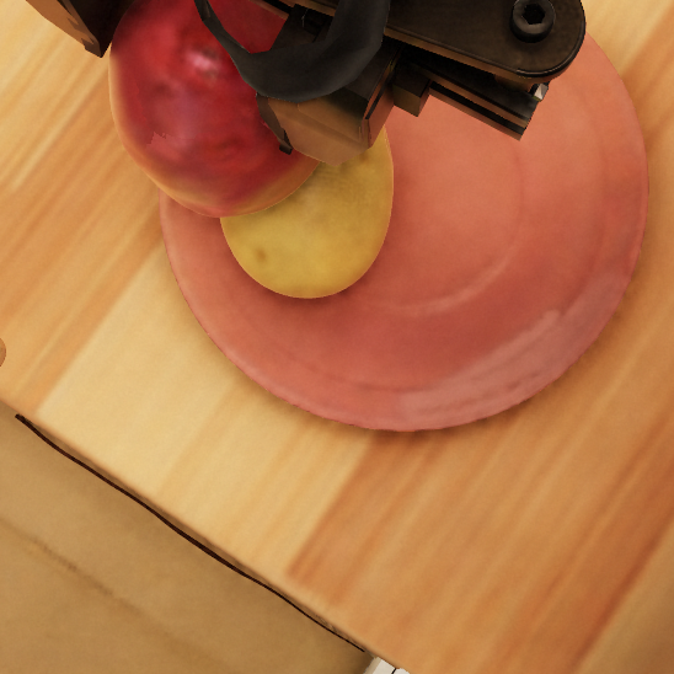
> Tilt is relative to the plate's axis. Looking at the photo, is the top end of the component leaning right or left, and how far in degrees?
Left, 3°

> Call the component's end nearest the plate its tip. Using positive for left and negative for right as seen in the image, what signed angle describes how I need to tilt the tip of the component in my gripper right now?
3°

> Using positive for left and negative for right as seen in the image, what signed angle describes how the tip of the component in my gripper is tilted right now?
-3°

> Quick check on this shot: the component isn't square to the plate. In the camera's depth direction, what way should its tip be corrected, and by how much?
Toward the camera, 9°

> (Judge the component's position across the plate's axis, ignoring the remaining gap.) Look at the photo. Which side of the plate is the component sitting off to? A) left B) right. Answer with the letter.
A

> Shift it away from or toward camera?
Toward

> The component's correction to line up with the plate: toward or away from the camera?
Toward
